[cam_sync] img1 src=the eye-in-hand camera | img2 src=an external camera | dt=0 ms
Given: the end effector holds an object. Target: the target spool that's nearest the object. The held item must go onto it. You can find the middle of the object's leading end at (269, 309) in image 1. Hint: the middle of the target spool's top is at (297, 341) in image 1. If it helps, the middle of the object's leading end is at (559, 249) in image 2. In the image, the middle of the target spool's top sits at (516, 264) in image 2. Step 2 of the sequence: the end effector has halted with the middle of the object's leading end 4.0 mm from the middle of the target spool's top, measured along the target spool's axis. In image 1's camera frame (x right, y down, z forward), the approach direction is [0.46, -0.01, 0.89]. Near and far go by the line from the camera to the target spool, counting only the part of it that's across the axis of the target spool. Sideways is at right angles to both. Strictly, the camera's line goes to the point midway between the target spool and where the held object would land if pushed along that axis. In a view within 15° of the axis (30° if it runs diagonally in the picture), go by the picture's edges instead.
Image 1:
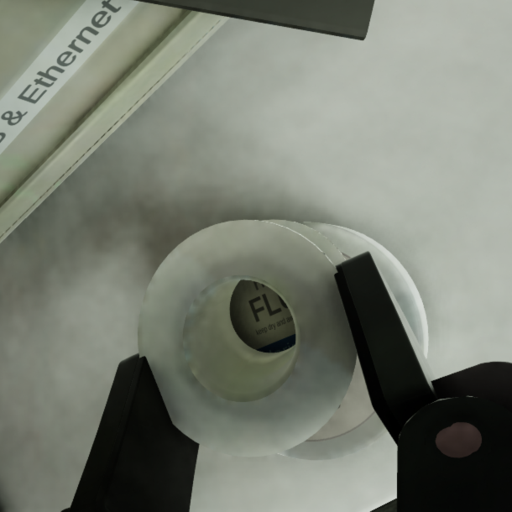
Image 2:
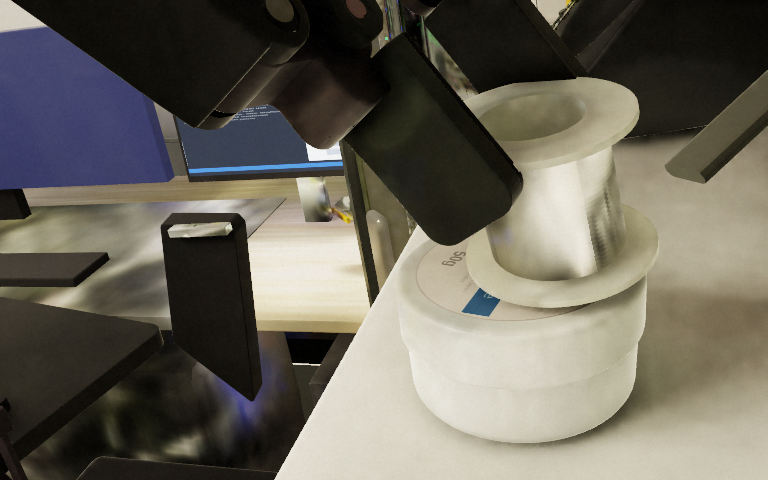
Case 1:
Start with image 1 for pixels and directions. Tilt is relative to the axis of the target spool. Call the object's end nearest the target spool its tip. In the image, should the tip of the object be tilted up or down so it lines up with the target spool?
down

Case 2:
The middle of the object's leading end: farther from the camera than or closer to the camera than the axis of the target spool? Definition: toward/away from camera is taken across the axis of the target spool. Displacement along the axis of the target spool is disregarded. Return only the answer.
Farther

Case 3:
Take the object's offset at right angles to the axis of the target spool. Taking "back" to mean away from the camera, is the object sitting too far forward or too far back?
too far back

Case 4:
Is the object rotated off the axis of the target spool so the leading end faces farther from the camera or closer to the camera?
Farther

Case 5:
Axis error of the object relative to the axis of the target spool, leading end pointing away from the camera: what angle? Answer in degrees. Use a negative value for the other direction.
5.9
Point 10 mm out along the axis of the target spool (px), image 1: (285, 349)
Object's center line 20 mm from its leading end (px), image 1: (250, 322)
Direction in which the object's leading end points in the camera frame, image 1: [0.35, -0.02, 0.94]
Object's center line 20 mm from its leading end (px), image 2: (545, 169)
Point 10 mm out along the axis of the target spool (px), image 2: (512, 225)
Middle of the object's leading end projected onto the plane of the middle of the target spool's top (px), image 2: (560, 265)
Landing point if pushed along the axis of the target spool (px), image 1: (275, 307)
